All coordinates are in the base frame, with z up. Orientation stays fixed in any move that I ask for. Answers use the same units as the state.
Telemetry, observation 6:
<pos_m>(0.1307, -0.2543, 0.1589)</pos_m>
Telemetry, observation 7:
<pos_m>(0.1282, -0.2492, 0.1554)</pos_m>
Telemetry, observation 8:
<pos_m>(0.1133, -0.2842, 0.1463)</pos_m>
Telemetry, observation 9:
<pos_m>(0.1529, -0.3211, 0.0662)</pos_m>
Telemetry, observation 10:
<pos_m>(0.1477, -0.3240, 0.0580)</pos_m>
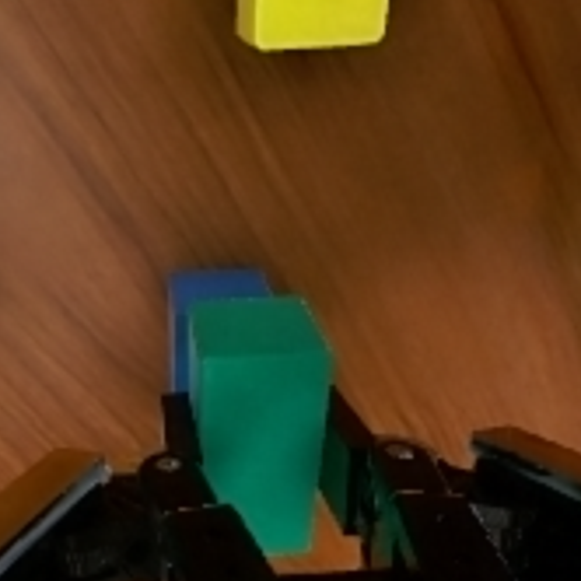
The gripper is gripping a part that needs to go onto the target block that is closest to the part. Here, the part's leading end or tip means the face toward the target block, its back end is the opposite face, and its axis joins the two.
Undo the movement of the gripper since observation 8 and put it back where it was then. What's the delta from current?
(-0.0344, 0.0398, 0.0883)
